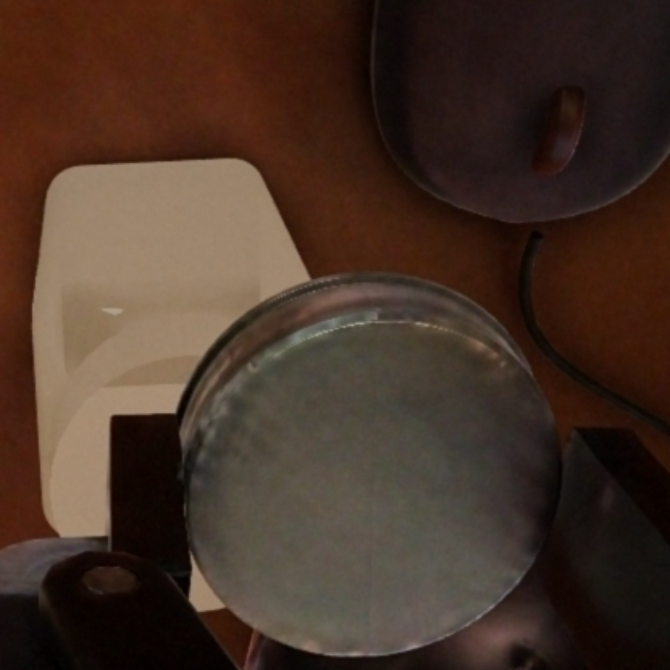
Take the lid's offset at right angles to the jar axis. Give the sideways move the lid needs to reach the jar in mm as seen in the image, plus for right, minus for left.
-20.8 mm
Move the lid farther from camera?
Yes
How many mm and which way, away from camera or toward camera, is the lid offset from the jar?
9.4 mm toward the camera.
